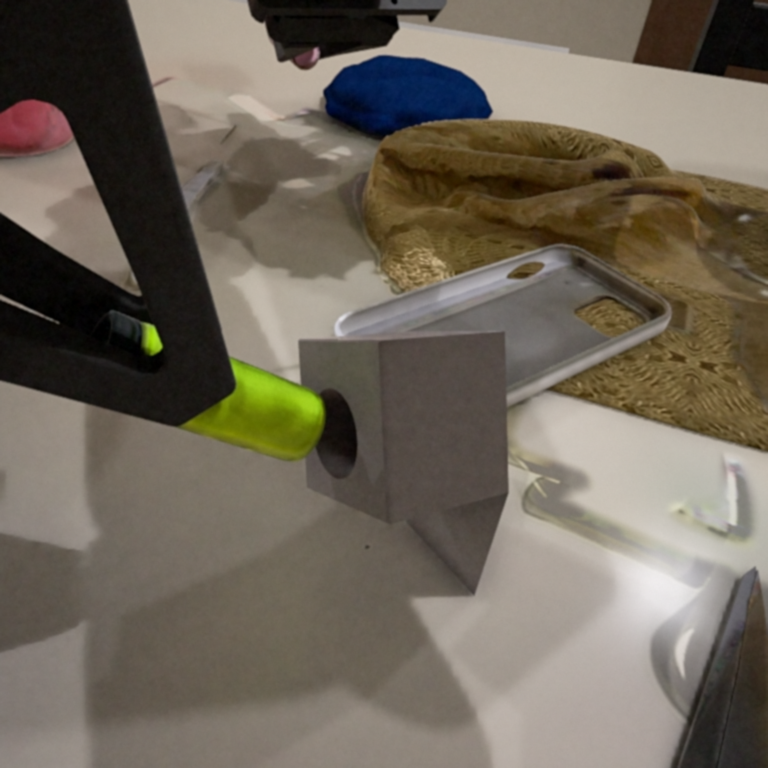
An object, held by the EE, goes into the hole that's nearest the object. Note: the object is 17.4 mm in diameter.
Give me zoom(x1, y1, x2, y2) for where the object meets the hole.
zoom(170, 290, 410, 530)
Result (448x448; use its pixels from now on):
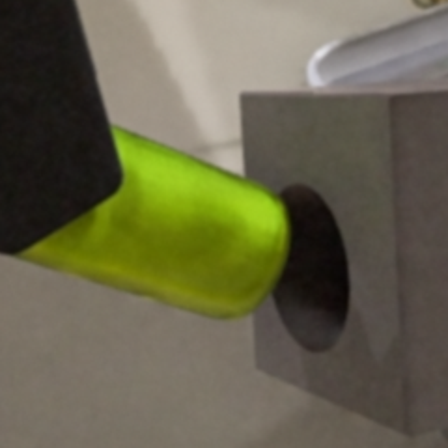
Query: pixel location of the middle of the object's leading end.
(252, 256)
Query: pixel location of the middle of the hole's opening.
(305, 268)
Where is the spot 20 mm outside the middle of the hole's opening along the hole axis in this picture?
(156, 292)
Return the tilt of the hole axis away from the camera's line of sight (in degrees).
62 degrees
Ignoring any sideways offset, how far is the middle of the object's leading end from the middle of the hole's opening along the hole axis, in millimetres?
7.4 mm
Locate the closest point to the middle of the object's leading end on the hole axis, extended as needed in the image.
(253, 276)
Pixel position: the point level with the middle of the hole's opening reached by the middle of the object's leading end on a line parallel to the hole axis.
(304, 248)
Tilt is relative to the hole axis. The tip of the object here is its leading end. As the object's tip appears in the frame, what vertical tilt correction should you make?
Tip tilted up
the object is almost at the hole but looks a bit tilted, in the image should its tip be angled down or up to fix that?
its tip should be angled up.
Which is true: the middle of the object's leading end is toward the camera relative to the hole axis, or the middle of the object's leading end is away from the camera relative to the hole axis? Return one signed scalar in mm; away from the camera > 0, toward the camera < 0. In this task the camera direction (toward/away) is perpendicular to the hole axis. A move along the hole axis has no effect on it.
-0.6
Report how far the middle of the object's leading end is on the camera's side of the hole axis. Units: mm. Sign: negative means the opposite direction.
0.6
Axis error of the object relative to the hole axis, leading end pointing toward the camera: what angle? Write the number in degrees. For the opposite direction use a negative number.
-9
